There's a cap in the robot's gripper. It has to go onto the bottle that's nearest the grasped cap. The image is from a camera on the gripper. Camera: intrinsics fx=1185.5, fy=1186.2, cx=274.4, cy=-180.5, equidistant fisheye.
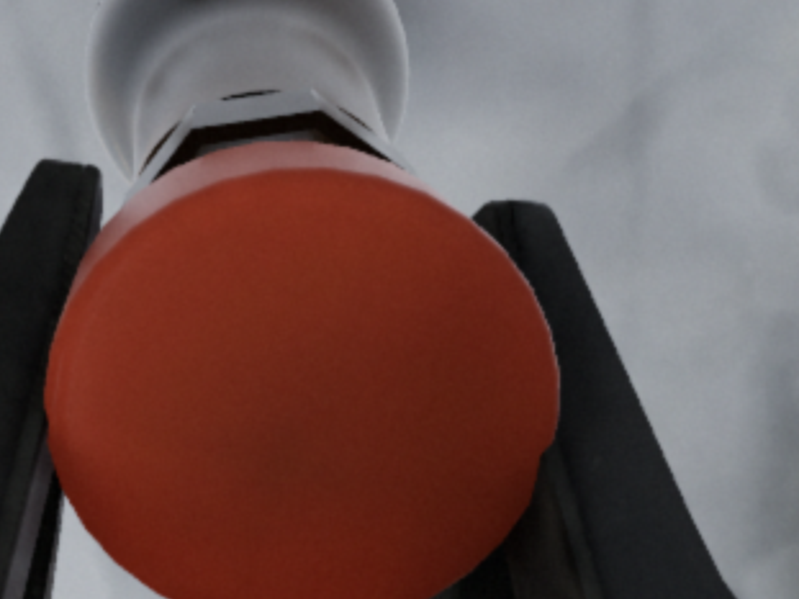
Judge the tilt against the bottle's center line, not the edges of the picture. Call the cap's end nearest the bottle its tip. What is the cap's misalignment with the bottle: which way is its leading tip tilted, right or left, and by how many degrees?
Left, 3 degrees
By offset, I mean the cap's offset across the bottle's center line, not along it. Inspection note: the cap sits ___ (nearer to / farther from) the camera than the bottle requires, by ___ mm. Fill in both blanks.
Farther from, 3 mm
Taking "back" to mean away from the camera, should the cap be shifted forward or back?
forward
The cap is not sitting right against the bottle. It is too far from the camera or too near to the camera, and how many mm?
Too far from the camera, by 3 mm.
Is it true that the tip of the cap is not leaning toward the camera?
Yes
